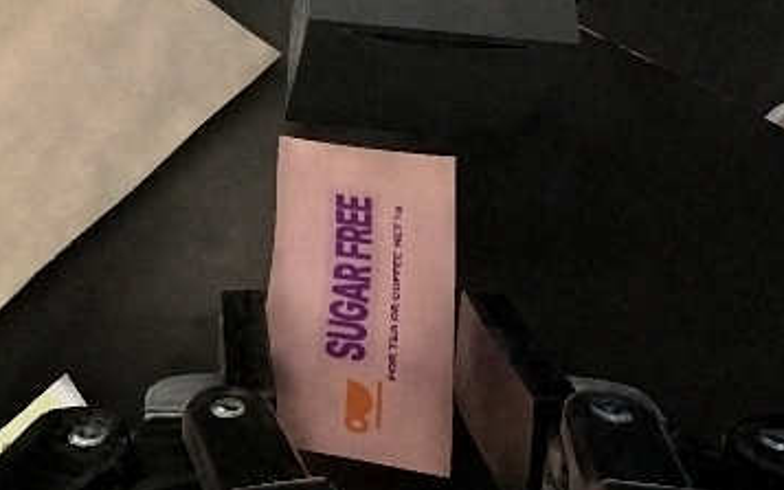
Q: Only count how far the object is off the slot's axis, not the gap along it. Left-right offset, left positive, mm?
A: 14.2 mm
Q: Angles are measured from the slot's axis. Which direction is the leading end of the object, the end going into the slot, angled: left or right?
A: right
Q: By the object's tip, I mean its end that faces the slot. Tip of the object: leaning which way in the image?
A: Right
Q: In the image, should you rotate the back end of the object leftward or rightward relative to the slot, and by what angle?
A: Rightward, 2°
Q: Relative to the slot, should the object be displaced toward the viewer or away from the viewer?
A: Toward the viewer
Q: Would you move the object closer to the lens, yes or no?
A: Yes
